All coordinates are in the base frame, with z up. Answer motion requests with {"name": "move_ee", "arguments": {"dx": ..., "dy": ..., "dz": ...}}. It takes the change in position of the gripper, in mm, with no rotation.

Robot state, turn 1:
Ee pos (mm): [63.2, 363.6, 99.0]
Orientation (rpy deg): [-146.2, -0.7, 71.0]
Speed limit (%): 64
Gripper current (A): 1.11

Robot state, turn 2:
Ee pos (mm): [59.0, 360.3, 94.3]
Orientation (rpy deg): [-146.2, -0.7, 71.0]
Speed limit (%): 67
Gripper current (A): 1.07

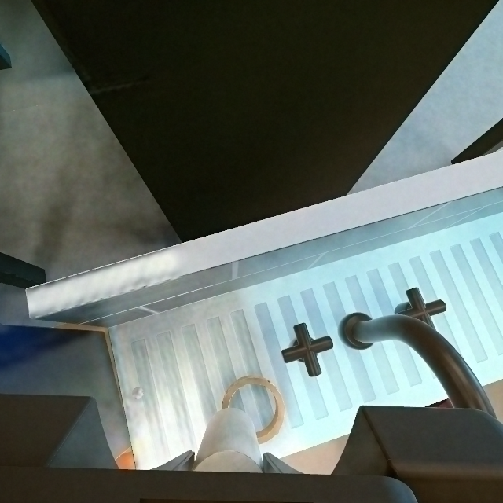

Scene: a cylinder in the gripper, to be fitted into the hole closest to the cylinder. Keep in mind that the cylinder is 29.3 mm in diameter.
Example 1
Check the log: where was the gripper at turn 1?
[63.2, 363.6, 99.0]
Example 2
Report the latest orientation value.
[-146.2, -0.7, 71.0]
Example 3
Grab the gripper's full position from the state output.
[59.0, 360.3, 94.3]
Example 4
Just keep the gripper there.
{"name": "move_ee", "arguments": {"dx": 0.0, "dy": 0.0, "dz": 0.0}}
